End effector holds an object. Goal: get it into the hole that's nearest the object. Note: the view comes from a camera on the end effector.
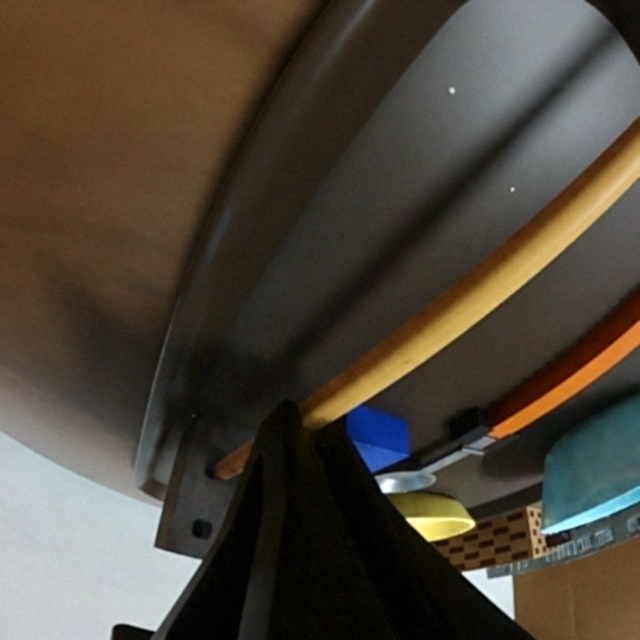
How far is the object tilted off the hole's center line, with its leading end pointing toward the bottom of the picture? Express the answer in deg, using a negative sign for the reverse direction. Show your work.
Leading end at (222, 471)
50 mm back along its center line: (279, 436)
If it were straight, that would be at (277, 437)
The difference has a component of 2.1 px toward the top of the picture
At about 3.15 px/mm, that's 2.1 / 3.15 = 0.7 mm
Its rear end leans asin(0.7 / 50) = 1° that way, so its leading end points toward the bottom of the picture
Final answer: 1

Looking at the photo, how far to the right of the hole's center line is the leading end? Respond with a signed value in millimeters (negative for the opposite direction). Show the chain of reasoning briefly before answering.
Leading end at (222, 471), hole at (214, 470)
Gap along the axis ≈ 0.7 mm
Pushed straight in, it lands at (221, 471)
Its miss has a component of 7.9 px to the right
Scale that way ≈ 2.33 px/mm
Offset = 7.9 / 2.33 = 3.4 mm
Final answer: 3.4

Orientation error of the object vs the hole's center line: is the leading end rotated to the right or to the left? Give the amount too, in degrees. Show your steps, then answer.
Leading end at (222, 471)
50 mm back along its center line: (279, 436)
If it were straight, that would be at (277, 437)
The difference has a component of 1.4 px to the right
At about 3.15 px/mm, that's 1.4 / 3.15 = 0.4 mm
Its rear end leans asin(0.4 / 50) = 0° that way
Final answer: 0 degrees

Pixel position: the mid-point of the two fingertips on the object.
(303, 416)

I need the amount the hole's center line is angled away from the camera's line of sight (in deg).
21

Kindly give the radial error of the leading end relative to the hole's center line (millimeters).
3.4
